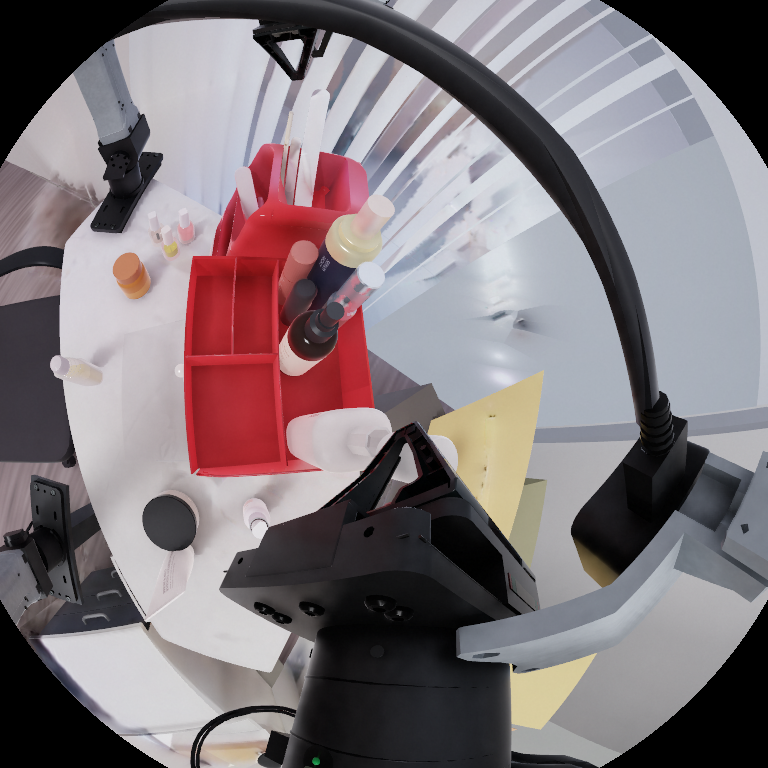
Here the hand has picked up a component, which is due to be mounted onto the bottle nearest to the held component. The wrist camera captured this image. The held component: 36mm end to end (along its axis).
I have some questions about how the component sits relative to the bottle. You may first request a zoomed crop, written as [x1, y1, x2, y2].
[340, 390, 440, 490]
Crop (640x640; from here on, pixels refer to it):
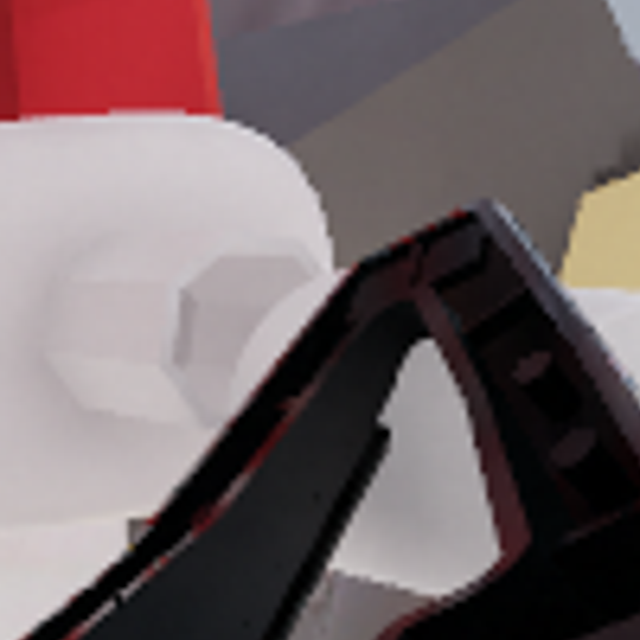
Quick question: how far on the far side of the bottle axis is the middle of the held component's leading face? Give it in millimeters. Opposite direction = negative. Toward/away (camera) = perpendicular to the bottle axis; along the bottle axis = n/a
-1
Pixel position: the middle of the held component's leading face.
(354, 419)
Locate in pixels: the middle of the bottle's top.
(255, 333)
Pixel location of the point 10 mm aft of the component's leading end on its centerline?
(424, 431)
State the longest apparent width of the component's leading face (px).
299
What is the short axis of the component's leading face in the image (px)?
242
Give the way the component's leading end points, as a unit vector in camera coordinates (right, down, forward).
[-0.55, 0.09, 0.83]
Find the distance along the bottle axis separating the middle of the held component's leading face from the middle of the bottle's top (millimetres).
22
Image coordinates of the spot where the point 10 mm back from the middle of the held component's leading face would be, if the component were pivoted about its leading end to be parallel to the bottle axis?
(414, 427)
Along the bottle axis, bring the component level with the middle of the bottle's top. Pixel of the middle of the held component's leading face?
(242, 402)
